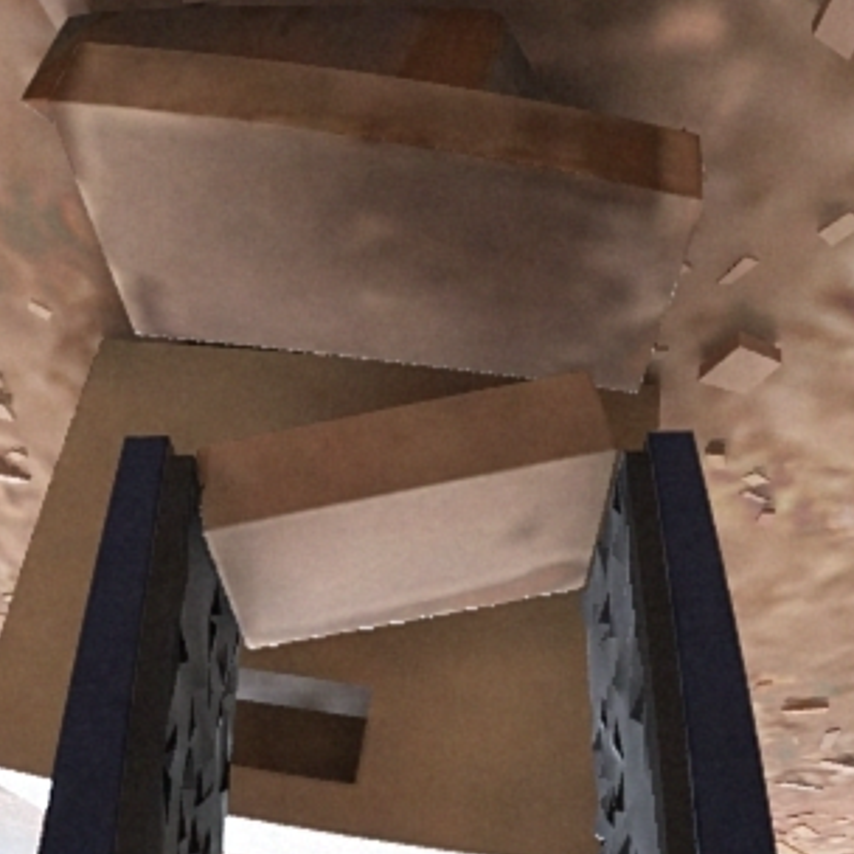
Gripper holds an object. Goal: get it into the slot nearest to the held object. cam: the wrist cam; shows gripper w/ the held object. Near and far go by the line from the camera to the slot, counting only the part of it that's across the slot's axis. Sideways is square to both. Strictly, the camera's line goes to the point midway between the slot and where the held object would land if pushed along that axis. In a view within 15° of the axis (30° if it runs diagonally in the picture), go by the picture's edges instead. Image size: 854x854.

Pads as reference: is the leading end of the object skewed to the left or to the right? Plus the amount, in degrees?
3.7 deg right
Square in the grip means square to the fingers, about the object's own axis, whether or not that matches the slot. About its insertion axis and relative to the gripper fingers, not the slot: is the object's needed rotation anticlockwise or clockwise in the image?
clockwise
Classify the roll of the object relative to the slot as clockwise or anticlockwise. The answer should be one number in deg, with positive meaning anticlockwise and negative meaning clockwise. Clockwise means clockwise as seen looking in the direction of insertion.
19.5
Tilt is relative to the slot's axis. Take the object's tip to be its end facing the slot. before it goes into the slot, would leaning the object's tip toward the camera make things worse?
yes
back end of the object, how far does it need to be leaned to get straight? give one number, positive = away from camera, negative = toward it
-2.9°
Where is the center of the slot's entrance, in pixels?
[211, 711]
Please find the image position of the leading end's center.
[411, 585]
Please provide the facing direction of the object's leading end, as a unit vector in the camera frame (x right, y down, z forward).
[0.12, 0.52, 0.85]
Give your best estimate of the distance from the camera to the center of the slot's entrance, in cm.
13.0 cm
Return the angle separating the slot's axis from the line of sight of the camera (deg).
22.2
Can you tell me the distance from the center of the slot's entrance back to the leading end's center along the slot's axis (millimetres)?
25.9
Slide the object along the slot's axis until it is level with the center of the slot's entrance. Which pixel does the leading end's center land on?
[426, 671]
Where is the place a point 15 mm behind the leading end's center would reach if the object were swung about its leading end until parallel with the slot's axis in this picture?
[398, 514]
